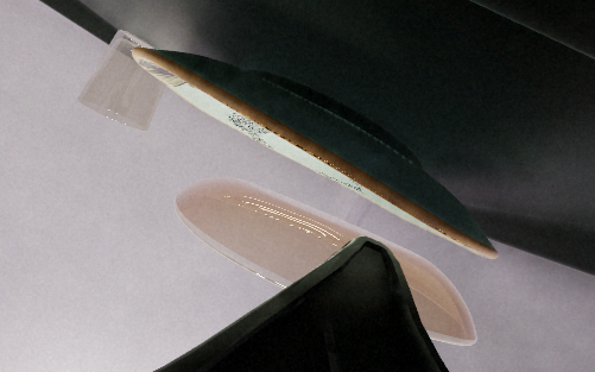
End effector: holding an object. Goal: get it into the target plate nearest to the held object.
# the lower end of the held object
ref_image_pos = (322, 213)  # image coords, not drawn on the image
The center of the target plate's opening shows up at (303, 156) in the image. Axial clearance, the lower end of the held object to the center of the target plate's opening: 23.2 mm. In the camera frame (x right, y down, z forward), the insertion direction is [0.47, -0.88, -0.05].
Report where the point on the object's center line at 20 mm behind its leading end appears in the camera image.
(308, 247)

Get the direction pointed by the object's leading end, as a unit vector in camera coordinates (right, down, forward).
[0.39, -0.92, 0.03]

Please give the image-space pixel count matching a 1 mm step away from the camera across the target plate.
0.1

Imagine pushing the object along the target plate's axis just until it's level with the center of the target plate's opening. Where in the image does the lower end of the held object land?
(343, 175)

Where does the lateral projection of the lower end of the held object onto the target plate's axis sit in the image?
(285, 189)

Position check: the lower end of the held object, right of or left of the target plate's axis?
right

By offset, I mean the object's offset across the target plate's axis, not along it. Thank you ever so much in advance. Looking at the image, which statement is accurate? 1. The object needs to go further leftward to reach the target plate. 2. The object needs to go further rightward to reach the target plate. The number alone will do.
1

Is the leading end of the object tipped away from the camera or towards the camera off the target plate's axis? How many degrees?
away, 5°

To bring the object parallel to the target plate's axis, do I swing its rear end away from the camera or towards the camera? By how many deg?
away, 5°
